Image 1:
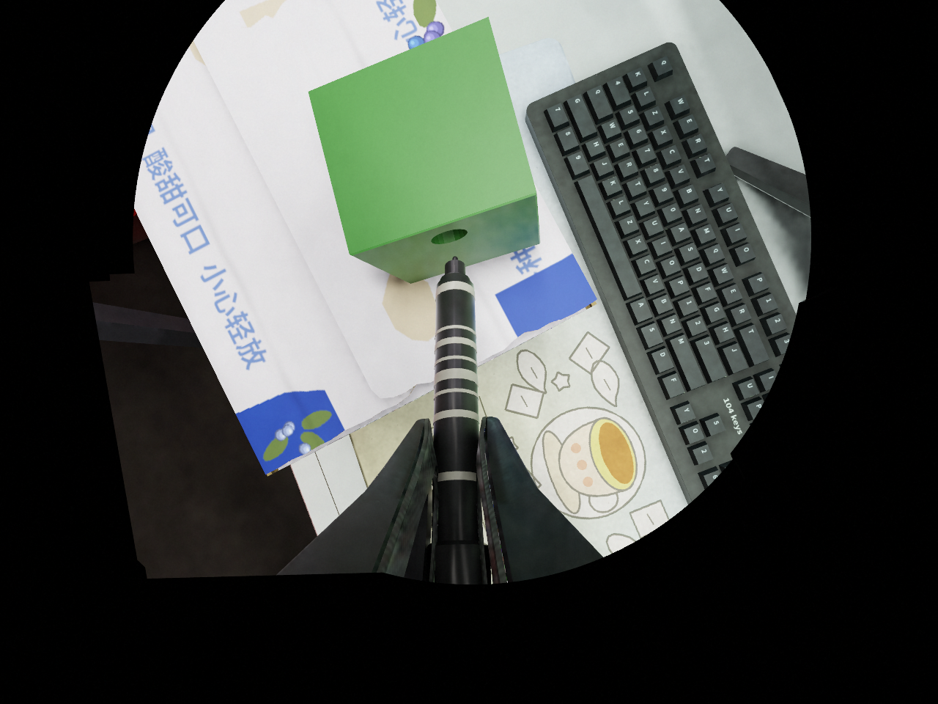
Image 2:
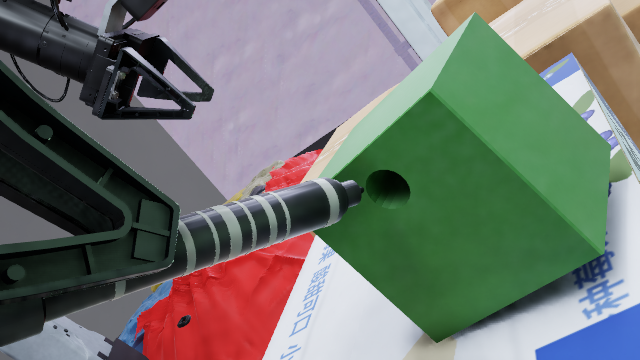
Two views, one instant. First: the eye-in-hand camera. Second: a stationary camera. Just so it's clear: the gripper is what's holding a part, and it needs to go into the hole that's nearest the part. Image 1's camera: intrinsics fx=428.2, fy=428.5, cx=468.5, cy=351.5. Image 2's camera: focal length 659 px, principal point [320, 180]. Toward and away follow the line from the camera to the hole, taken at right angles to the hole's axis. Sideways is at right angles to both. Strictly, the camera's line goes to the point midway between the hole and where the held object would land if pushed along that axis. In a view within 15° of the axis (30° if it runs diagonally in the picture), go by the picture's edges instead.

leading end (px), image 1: [455, 256]
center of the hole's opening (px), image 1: [449, 236]
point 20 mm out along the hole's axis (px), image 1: [463, 291]
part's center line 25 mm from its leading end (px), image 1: [455, 319]
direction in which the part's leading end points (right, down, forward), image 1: [-0.02, -0.88, 0.48]
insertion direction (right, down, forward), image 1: [-0.25, -0.97, 0.04]
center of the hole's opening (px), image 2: [387, 189]
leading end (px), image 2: [363, 189]
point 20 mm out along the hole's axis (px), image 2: [365, 230]
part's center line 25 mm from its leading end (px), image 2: [293, 211]
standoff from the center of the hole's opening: 9.3 mm
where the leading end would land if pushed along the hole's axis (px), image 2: [373, 171]
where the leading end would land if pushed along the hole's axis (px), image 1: [448, 230]
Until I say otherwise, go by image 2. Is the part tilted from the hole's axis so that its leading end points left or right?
right
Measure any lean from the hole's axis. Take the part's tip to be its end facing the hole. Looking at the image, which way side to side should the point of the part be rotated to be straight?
Left
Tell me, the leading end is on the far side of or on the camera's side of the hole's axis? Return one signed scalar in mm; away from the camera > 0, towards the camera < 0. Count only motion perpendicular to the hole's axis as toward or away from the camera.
-3.0
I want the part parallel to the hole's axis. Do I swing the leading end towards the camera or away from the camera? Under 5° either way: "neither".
neither
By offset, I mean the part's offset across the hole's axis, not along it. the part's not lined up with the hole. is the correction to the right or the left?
to the right
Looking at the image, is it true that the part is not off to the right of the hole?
Yes
